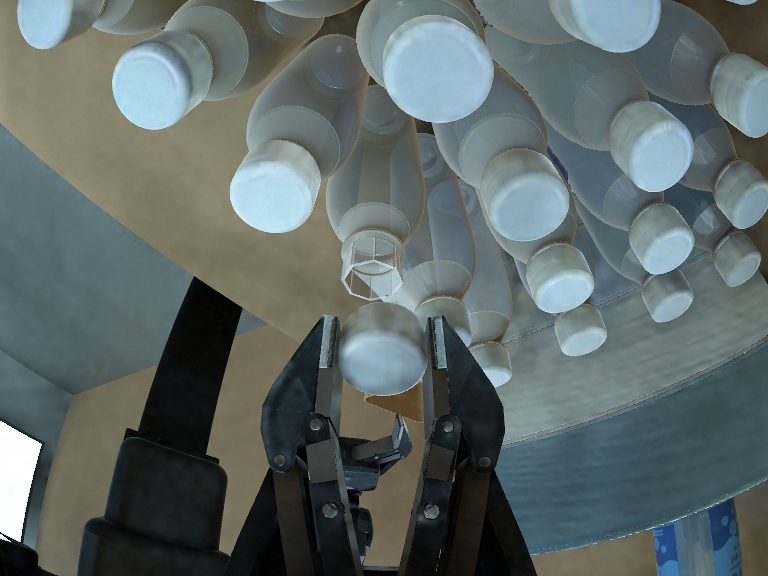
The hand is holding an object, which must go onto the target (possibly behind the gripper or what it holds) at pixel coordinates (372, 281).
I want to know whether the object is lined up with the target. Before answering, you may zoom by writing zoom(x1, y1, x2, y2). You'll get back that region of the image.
zoom(260, 200, 480, 420)
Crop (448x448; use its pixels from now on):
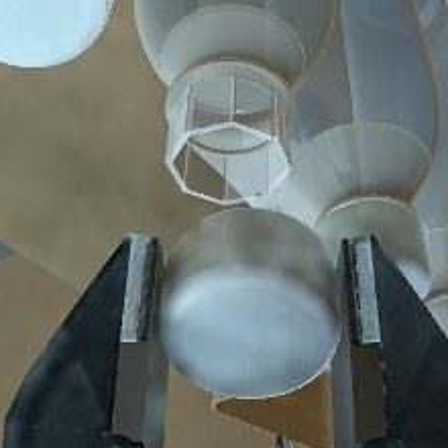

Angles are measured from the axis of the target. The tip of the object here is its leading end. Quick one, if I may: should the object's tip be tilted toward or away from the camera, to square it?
Toward

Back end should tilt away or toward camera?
away
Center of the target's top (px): (228, 166)
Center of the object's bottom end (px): (250, 277)
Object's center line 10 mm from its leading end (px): (250, 311)
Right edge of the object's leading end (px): (335, 279)
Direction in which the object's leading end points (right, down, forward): [0.01, -0.50, 0.87]
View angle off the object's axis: 38 degrees
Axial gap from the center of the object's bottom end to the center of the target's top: 28.1 mm
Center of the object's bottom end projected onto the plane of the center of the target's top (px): (252, 166)
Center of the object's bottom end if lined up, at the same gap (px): (223, 276)
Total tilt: 19 degrees
